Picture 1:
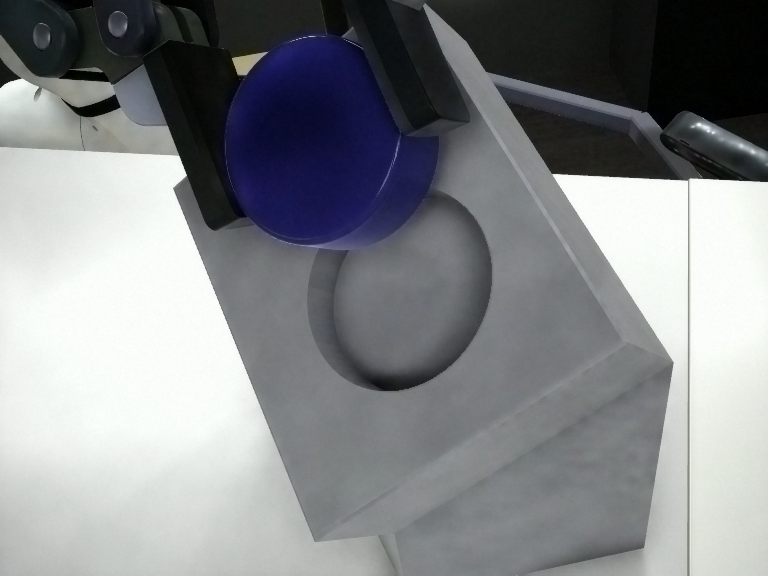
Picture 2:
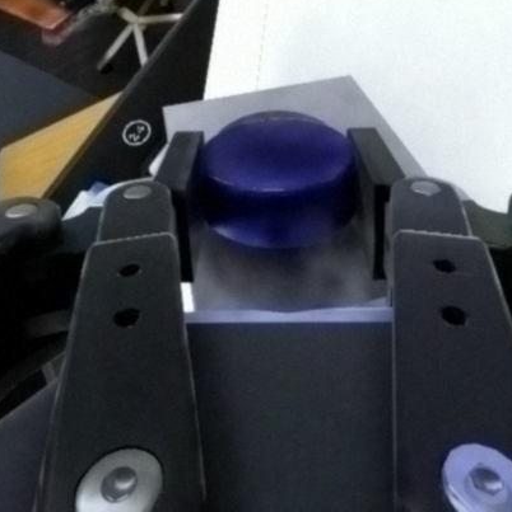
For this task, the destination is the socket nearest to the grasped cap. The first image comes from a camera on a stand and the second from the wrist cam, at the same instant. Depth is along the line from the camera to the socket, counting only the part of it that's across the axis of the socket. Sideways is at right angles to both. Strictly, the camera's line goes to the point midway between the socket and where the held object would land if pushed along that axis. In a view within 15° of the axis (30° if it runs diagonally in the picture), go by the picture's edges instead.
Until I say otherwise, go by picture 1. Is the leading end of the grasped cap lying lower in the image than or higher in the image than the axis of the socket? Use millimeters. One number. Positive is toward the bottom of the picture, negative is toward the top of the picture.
-20.9

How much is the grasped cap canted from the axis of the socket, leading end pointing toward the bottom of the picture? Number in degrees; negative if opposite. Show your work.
Leading end at (348,151)
10 mm back along its center line: (323,145)
If it were straight, that would be at (320,136)
The difference has a component of 7.8 px toward the bottom of the picture
At about 5.15 px/mm, that's 7.8 / 5.15 = 1.5 mm
Its back end leans asin(1.5 / 10) = 9° that way, so its leading end points toward the top of the picture
Answer: -9

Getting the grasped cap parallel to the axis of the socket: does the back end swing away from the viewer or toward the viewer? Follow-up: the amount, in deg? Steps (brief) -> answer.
If it were straight, the grasped cap would be seen about 39° from end-on
It's seen about 31° from end-on
Its back end leans 39 - 31 = 8° toward the viewer, so its leading end points away from the viewer
Answer: 8° away

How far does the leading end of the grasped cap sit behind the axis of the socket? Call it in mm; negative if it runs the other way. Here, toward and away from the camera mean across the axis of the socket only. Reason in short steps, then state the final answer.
Picture 1: leading end at (348,151), socket at (394,286)
Picture 2: leading end at (278,200), socket at (275,148)
Let g be the gap along the axis, d the offset away from picture 1's camera, and s the offset downward in picture 1
s ≈ -20.9 mm
In picture 1 it looks 18.0 mm out along the axis: 0.54 g + 0.84 d + 0.09 s = 18.0
In picture 2 it looks -14.1 mm out along the axis: 0.76 g - 0.44 d + 0.48 s = -14.1
Solving: g = 6.1 mm, d = 19.8 mm
Answer: 19.8
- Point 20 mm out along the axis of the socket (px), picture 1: (337,266)
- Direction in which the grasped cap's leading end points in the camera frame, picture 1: [0.46, -0.02, 0.89]
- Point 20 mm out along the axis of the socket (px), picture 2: (274,97)
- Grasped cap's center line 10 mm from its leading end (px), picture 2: (277,168)
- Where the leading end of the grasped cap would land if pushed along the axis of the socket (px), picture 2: (278,216)
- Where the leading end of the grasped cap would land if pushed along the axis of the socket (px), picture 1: (364,160)
